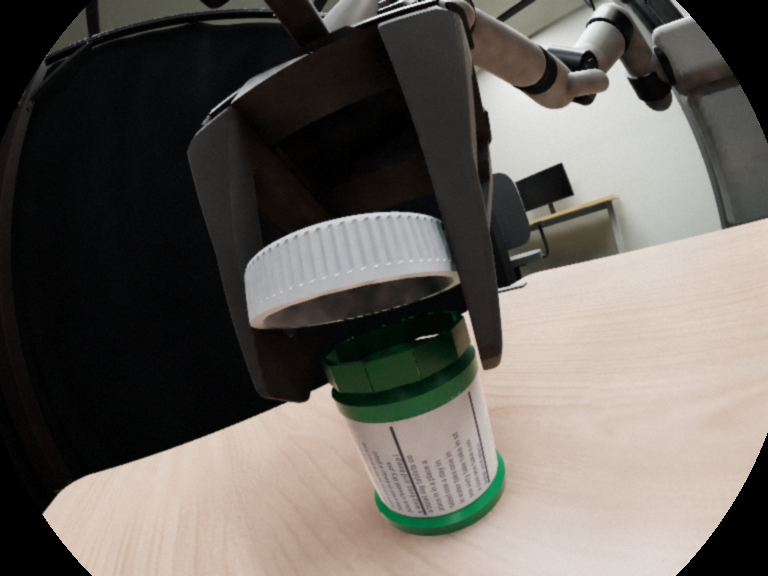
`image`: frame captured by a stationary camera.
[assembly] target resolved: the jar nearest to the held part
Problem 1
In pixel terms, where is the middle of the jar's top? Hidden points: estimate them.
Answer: (391, 334)
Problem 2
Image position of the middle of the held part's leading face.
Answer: (359, 306)
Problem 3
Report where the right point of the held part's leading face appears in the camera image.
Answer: (461, 281)
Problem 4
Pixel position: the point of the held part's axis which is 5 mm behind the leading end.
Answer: (353, 281)
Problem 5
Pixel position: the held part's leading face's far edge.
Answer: (364, 315)
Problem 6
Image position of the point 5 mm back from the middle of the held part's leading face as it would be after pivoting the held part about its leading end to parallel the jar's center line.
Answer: (351, 281)
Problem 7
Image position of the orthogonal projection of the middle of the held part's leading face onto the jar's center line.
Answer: (378, 296)
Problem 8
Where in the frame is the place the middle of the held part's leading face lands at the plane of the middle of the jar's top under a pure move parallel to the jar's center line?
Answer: (375, 353)
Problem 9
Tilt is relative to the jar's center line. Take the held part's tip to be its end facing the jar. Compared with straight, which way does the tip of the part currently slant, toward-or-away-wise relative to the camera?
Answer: Toward the camera
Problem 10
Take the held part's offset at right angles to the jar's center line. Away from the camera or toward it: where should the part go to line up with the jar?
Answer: Away from it
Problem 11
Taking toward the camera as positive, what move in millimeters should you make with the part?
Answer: -13 mm
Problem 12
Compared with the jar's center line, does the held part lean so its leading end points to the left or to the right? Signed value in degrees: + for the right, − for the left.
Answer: -4.9
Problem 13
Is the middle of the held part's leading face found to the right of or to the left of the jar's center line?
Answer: left
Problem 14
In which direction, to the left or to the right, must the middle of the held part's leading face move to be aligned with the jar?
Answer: right
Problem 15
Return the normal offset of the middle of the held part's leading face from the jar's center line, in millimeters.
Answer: 13 mm
